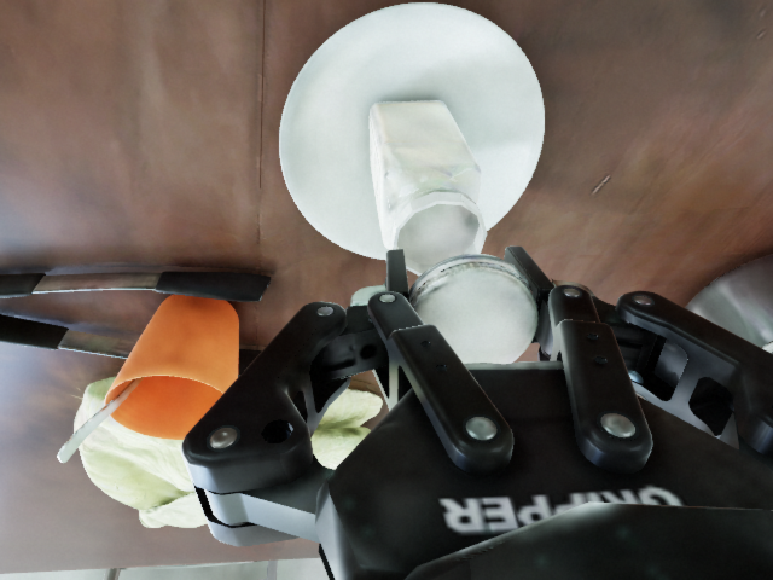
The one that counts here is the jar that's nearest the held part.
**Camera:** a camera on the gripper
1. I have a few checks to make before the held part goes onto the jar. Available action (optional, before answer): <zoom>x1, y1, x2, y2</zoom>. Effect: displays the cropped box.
<zoom>320, 140, 600, 420</zoom>
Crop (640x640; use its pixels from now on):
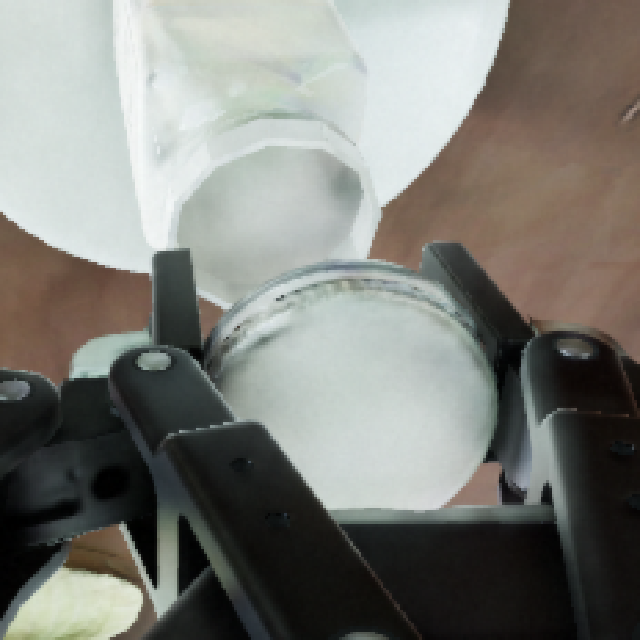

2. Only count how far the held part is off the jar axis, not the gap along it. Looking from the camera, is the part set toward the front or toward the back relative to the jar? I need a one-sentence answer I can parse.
It is set toward the back.

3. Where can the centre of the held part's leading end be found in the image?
(336, 391)

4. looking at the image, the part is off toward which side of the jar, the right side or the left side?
the right side

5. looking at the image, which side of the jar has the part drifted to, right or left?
right

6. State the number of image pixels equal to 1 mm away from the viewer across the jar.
4.4

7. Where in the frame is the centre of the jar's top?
(273, 231)

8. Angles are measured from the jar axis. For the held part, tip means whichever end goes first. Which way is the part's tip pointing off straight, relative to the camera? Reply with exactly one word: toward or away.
away

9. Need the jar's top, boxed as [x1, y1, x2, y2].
[166, 138, 379, 312]

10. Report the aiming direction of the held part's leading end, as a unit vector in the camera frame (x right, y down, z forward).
[-0.01, -0.48, 0.88]

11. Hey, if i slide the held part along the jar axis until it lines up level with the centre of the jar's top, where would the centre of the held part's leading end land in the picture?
(286, 240)

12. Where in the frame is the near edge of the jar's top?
(244, 145)

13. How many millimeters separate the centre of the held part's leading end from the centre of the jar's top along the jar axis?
37.4 mm
